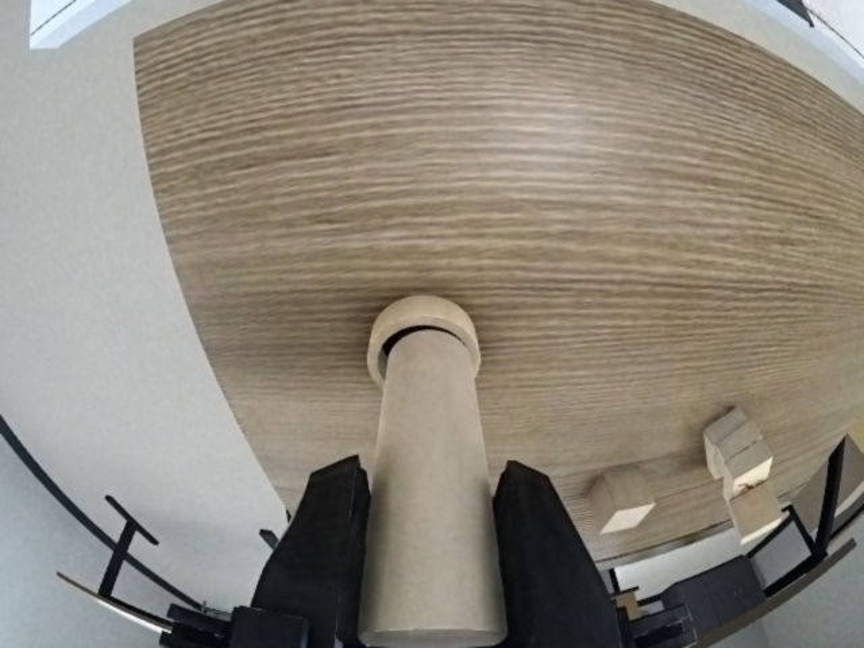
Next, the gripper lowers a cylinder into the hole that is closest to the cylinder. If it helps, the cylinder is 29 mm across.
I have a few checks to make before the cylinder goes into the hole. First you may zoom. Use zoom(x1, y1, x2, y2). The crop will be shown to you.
zoom(230, 178, 700, 648)
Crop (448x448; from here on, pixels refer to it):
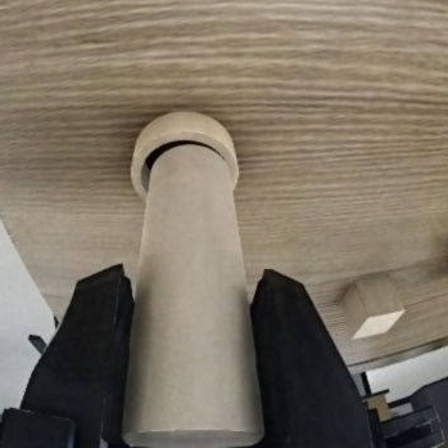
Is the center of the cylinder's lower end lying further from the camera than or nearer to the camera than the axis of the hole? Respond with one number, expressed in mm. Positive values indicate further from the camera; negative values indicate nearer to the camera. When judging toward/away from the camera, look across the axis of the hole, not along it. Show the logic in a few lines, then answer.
Leading end at (190, 177), hole at (184, 177)
Gap along the axis ≈ 2.8 mm
Pushed straight in, it lands at (189, 173)
Its miss has a component of 4.0 px nearer to the camera
Scale that way ≈ 2.1 px/mm
Offset = 4.0 / 2.1 = 1.9 mm
So: -1.9
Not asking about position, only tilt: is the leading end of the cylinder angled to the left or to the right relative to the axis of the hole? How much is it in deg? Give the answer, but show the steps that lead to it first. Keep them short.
Leading end at (190, 177)
50 mm back along its center line: (191, 292)
If it were straight, that would be at (193, 295)
The difference has a component of 2.7 px to the left
At about 3.82 px/mm, that's 2.7 / 3.82 = 0.7 mm
Its back end leans asin(0.7 / 50) = 1° that way, so its leading end points to the right
So: 1° right
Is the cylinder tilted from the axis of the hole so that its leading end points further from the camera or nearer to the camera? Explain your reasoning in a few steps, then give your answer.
Leading end at (190, 177)
50 mm back along its center line: (191, 292)
If it were straight, that would be at (193, 295)
The difference has a component of 2.6 px nearer to the camera
At about 2.0 px/mm, that's 2.6 / 2.0 = 1.3 mm
Its back end leans asin(1.3 / 50) = 1° that way, so its leading end points further from the camera
So: further
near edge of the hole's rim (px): (183, 140)
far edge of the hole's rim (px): (185, 209)
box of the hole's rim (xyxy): [141, 140, 228, 208]
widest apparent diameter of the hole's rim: 87 px
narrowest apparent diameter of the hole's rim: 68 px
